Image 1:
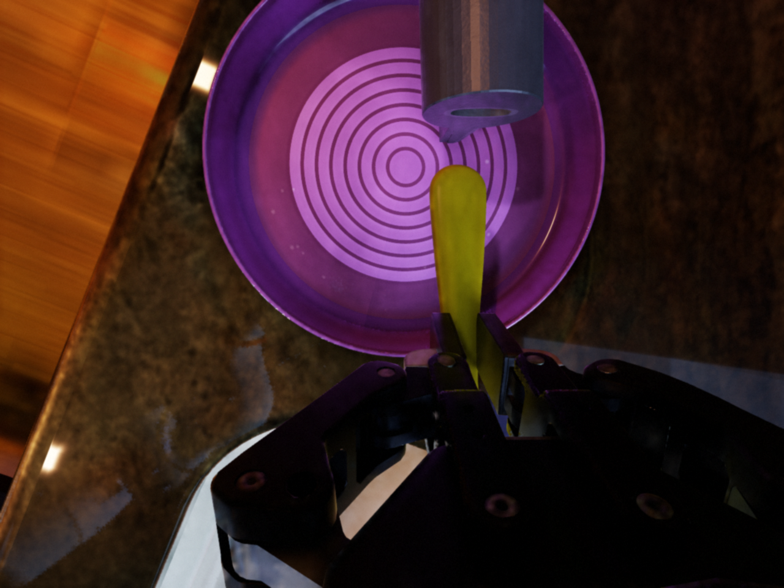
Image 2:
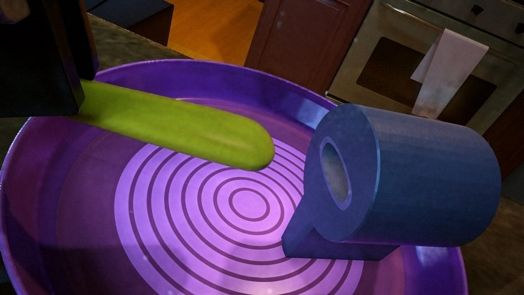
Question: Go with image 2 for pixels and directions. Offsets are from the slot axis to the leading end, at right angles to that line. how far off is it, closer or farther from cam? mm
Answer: farther, 8 mm
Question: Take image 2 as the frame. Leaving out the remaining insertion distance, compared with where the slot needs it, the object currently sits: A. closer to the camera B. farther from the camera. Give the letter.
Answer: B
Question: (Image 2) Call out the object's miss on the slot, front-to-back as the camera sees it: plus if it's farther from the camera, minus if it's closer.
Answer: +8 mm
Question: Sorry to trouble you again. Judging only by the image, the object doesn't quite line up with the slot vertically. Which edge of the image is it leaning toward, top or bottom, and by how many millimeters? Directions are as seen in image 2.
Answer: Top, 4 mm
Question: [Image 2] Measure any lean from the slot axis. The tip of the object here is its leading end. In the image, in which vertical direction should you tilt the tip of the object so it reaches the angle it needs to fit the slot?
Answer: Up
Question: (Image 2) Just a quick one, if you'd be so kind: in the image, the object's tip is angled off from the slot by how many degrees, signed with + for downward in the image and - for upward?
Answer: +7°
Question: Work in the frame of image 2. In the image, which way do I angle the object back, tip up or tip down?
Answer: Tip up
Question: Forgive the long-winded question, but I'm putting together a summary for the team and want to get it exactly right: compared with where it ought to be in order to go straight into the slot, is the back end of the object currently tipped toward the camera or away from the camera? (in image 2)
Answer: Toward
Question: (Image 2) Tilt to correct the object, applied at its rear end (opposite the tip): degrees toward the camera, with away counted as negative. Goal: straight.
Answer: -3°
